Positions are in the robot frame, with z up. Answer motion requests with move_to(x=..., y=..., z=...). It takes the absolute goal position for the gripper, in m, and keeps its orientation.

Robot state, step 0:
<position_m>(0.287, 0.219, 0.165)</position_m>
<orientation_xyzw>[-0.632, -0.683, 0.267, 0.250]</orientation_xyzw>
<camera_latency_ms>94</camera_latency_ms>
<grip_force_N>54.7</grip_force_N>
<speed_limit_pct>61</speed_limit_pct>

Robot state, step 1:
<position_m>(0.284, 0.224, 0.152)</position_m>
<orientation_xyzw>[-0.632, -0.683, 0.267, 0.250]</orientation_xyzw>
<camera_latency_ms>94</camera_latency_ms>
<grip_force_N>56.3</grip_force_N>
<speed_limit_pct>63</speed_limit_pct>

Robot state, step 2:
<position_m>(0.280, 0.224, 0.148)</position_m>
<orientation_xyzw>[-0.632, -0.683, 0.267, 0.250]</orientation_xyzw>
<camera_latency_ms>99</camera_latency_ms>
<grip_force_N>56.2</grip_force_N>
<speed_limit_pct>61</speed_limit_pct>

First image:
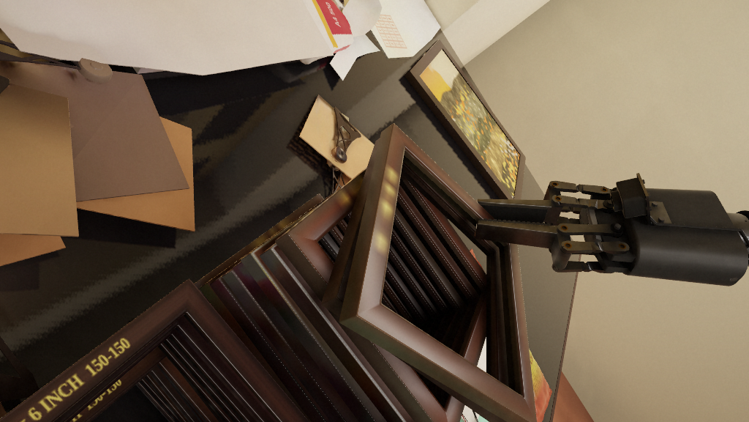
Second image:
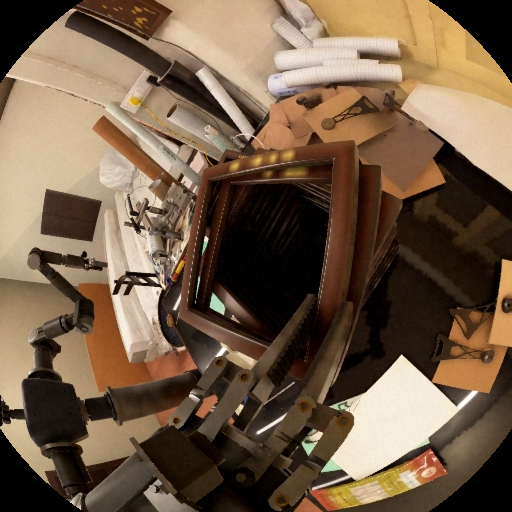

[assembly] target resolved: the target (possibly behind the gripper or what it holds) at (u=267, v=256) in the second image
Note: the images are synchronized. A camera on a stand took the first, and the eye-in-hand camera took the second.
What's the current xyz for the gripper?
(0.280, 0.224, 0.148)
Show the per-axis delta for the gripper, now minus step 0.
(-0.007, 0.005, -0.017)
